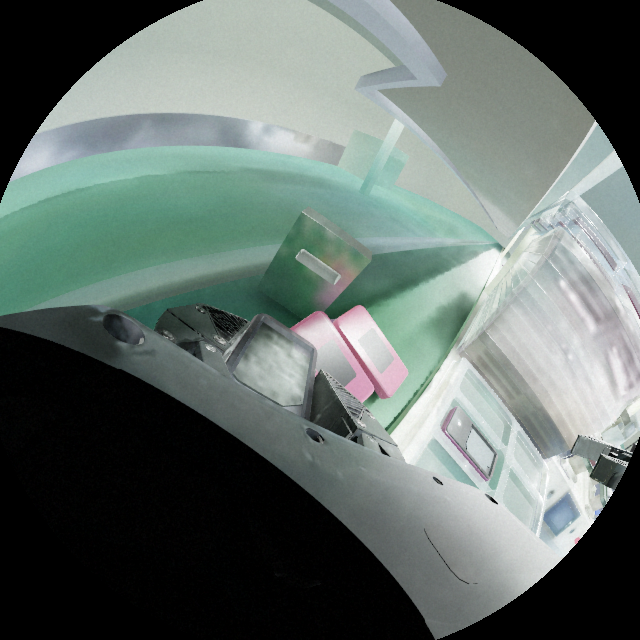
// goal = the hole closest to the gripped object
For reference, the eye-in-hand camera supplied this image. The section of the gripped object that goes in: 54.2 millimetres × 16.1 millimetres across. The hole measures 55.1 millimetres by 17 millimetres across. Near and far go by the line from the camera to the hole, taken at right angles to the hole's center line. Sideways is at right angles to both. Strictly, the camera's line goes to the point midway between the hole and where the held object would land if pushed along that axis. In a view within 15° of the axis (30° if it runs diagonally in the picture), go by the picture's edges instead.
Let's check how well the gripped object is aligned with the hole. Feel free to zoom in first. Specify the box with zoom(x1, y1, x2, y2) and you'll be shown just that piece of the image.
zoom(190, 190, 430, 430)
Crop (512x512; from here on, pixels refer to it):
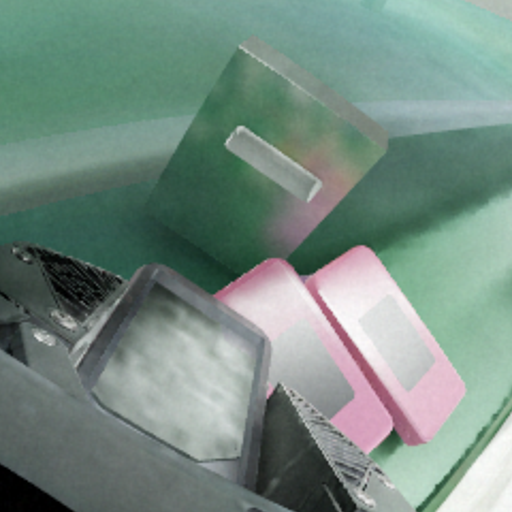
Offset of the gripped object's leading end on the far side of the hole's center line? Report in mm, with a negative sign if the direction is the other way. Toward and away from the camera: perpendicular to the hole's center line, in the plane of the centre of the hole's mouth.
-2.0
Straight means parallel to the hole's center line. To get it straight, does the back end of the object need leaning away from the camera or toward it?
Away from the camera
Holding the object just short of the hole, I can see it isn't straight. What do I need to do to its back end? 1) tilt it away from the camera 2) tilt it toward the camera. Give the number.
1
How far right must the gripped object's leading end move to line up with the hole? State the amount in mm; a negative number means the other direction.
-2.1
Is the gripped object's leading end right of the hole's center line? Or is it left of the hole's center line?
right
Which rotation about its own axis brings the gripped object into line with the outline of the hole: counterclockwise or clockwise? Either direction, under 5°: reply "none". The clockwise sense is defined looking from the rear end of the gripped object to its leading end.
none
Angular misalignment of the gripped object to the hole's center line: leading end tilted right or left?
left
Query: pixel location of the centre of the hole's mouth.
(273, 164)
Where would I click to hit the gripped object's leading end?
(203, 310)
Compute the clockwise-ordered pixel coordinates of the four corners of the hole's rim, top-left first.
(238, 123), (324, 183), (306, 203), (223, 146)
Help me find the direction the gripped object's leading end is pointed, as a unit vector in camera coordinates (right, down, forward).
[0.06, -0.44, 0.90]
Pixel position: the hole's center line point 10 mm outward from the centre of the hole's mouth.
(269, 173)
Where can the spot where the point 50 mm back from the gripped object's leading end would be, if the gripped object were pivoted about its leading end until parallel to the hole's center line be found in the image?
(147, 424)
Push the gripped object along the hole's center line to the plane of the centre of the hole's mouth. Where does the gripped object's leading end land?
(278, 163)
